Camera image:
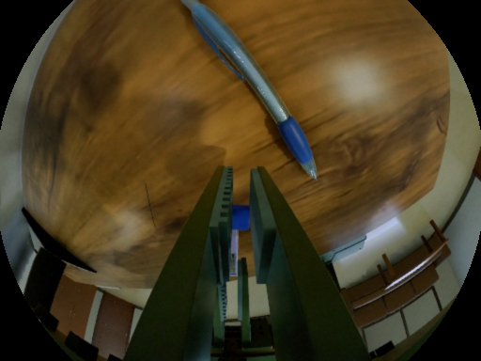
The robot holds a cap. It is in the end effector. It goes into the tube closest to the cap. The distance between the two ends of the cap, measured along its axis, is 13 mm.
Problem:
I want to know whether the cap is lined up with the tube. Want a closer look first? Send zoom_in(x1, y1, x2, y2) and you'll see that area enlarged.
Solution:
zoom_in(190, 170, 290, 270)
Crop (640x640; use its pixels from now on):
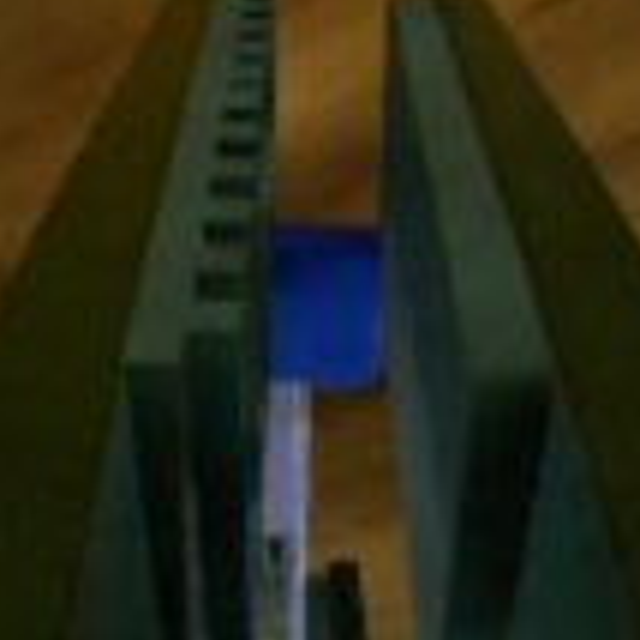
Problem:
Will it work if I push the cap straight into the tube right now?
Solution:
No. Swing the cap's back end 16.5 degrees closer to the camera, pivoting on its leading end. Twist it 3.1 degrees counterclockwise, as seen from its back end. Move the cap 6.0 mm left and 4.4 mm farther from the camera. Then slide it straight in.
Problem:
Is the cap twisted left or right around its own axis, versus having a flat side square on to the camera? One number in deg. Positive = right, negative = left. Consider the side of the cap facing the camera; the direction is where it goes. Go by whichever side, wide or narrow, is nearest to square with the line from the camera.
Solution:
-1.1
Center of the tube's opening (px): (250, 401)
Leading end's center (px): (319, 372)
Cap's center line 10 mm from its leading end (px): (321, 268)
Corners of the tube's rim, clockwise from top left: (199, 384), (301, 384), (302, 418), (197, 417)
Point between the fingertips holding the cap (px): (322, 127)
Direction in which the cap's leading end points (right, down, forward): [-0.02, 0.93, 0.36]
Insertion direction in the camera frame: [-0.01, 0.79, 0.61]
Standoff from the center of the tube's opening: 10.4 mm
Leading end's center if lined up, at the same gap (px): (245, 331)
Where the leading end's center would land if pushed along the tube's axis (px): (318, 440)
